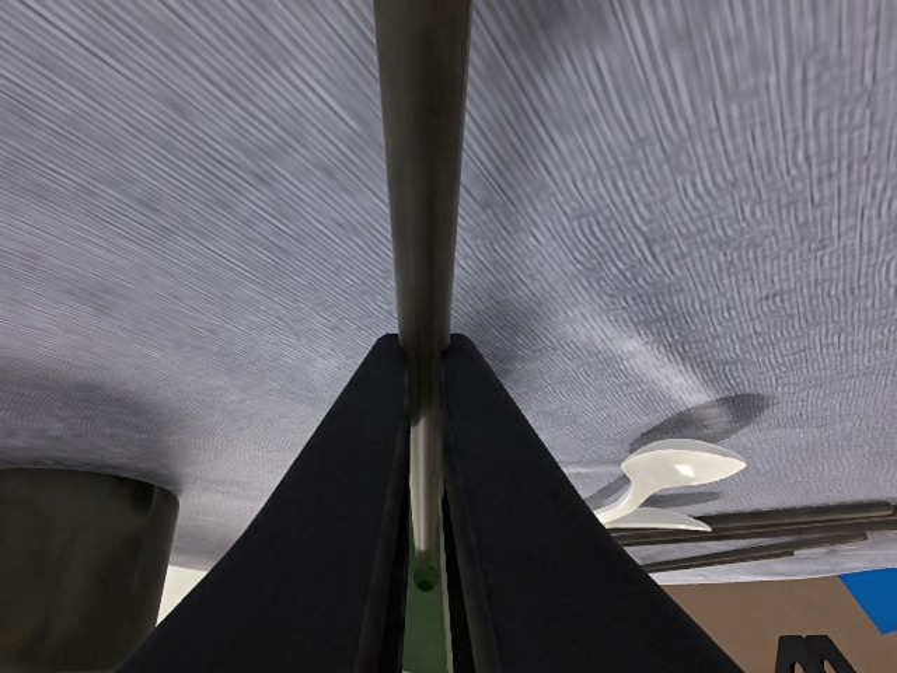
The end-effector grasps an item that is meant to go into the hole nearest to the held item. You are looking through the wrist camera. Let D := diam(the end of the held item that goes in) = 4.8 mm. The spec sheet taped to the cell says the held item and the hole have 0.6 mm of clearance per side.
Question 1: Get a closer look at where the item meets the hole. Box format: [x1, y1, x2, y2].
[340, 490, 490, 640]
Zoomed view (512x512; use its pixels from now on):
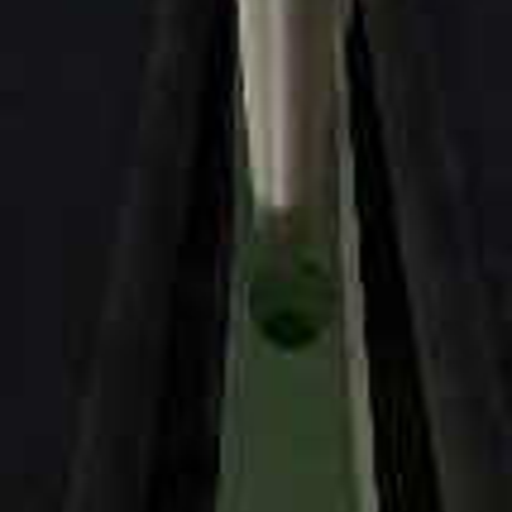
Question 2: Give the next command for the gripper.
Swing the item's back end 6° down in the image, pivoting on its leading end. Shift the item 4.3 mm down in the image. Then push it straight in.
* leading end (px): (288, 230)
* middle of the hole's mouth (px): (291, 301)
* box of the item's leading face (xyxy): [256, 197, 319, 263]
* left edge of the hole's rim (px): (248, 301)
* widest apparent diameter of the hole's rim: 93 px
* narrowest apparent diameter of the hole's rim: 85 px
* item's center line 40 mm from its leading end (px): (287, 32)
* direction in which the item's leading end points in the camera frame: [-0.03, 0.59, 0.81]
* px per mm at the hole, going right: 14.3
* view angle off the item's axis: 14°
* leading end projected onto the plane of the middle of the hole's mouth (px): (287, 235)
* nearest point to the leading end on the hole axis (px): (292, 296)
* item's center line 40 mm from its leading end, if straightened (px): (298, 114)
